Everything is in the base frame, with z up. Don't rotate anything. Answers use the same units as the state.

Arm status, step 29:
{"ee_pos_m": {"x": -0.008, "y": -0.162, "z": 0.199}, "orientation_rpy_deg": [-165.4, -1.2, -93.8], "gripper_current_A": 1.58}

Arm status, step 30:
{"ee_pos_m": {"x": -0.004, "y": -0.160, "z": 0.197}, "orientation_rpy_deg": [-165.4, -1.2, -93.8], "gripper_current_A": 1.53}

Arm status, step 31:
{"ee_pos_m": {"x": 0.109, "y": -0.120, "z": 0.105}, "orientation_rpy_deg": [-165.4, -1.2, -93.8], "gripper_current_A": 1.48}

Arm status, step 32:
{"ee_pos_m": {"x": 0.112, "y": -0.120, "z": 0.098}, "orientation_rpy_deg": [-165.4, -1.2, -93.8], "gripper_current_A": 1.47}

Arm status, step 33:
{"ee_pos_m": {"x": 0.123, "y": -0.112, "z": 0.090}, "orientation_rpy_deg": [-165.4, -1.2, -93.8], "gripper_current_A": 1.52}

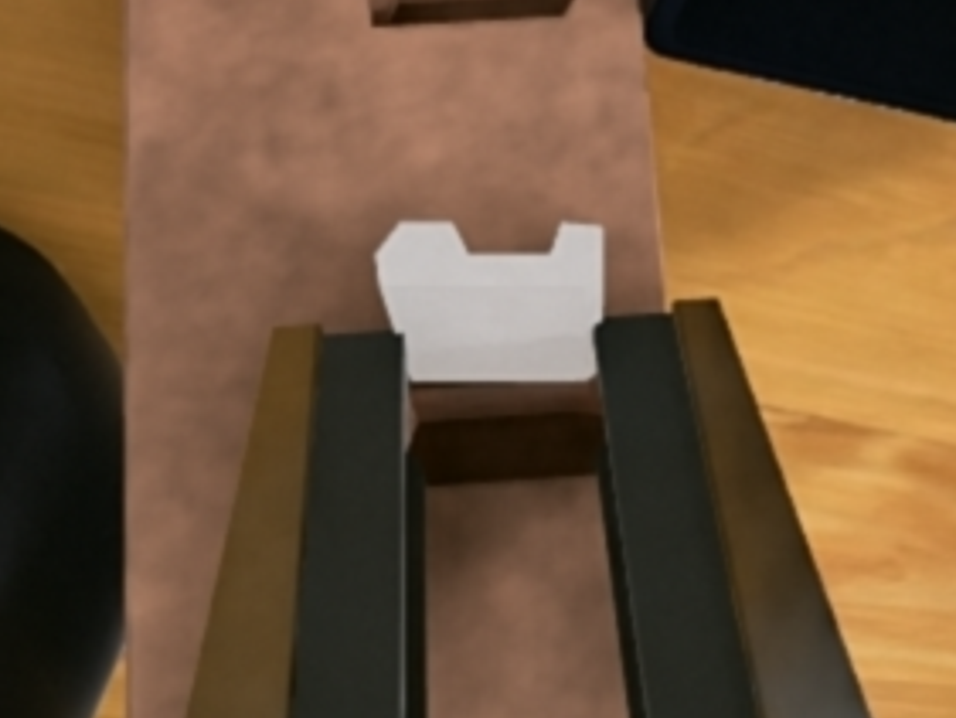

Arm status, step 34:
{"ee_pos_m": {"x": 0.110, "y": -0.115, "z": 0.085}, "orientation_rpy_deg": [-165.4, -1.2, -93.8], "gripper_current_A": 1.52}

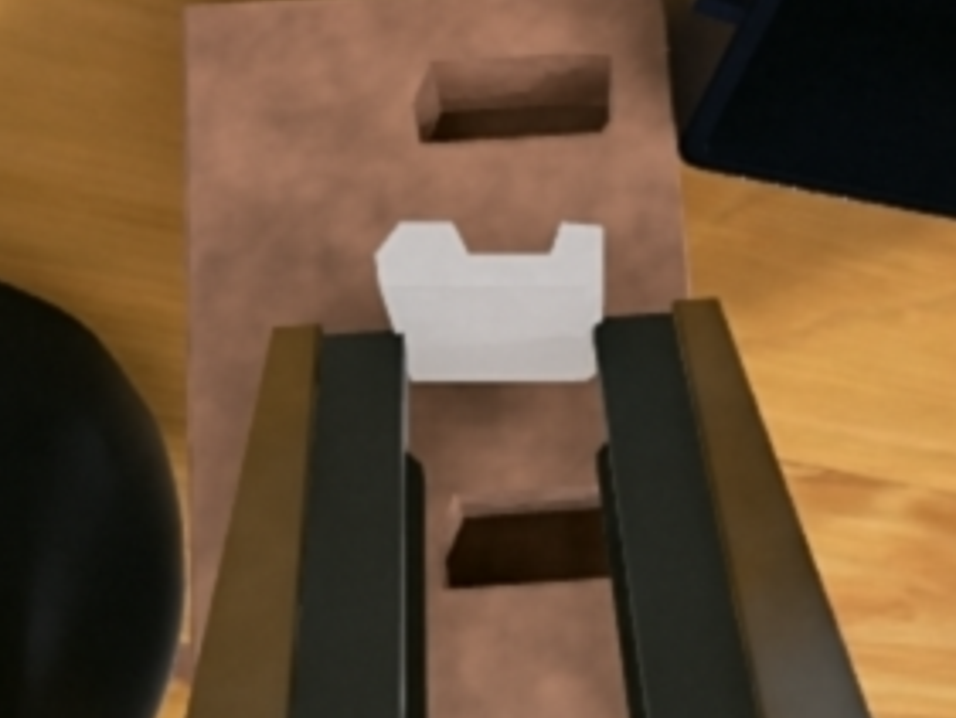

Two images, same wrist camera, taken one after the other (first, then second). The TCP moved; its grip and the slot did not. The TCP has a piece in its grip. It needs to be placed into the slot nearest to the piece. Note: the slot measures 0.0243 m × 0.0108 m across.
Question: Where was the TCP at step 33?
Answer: {"x": 0.123, "y": -0.112, "z": 0.090}
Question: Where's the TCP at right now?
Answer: {"x": 0.110, "y": -0.115, "z": 0.085}
